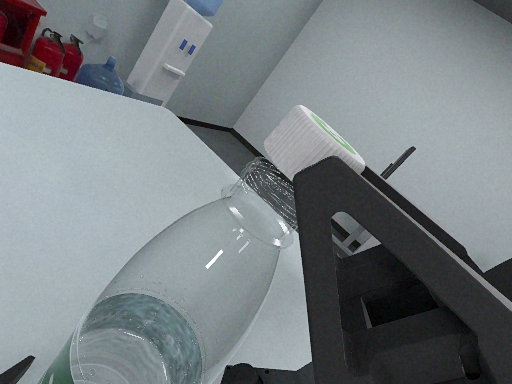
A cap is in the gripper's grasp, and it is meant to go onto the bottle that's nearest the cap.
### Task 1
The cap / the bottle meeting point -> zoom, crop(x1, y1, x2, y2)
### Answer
crop(200, 110, 350, 260)
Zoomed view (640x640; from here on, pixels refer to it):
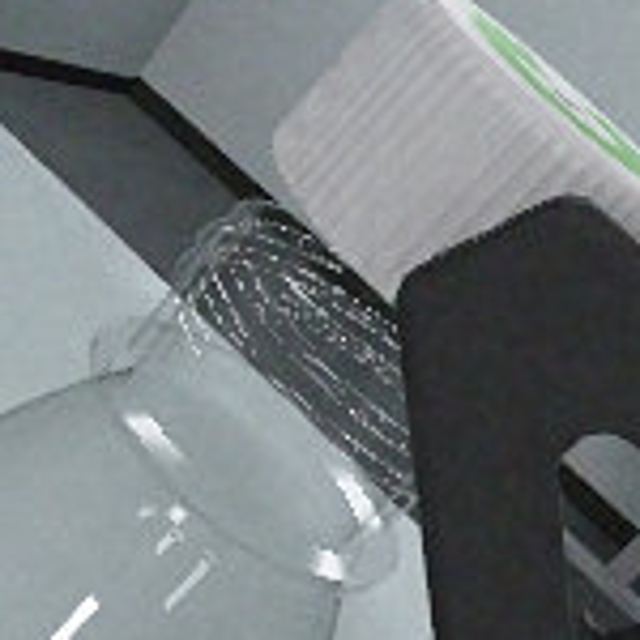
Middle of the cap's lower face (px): (419, 257)
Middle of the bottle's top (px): (370, 301)
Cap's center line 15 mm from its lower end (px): (548, 119)
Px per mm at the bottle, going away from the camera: 2.7
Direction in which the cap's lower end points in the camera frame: [-0.62, 0.69, 0.38]
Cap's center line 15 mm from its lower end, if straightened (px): (542, 113)
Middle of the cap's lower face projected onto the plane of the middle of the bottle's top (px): (380, 304)
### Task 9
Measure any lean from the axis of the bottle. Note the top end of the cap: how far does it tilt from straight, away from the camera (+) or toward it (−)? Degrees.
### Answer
-4°
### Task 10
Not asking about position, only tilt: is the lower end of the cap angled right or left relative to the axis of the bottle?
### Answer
Left
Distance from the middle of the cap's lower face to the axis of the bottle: 1.7 mm
